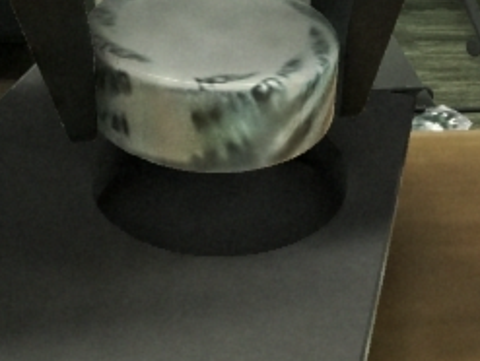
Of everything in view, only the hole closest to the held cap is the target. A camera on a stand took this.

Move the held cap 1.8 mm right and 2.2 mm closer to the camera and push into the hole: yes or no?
Yes. It's already straight, so go ahead.
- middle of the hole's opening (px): (223, 169)
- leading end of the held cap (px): (214, 112)
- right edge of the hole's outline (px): (348, 171)
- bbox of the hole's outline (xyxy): [89, 101, 348, 256]
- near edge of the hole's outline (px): (221, 256)
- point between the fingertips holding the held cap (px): (230, 121)
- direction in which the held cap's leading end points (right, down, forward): [-0.16, 0.84, 0.51]
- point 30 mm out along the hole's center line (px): (228, 13)

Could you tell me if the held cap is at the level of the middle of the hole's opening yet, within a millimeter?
no
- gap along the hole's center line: 10.3 mm
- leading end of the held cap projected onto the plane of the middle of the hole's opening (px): (213, 161)
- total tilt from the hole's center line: 2°
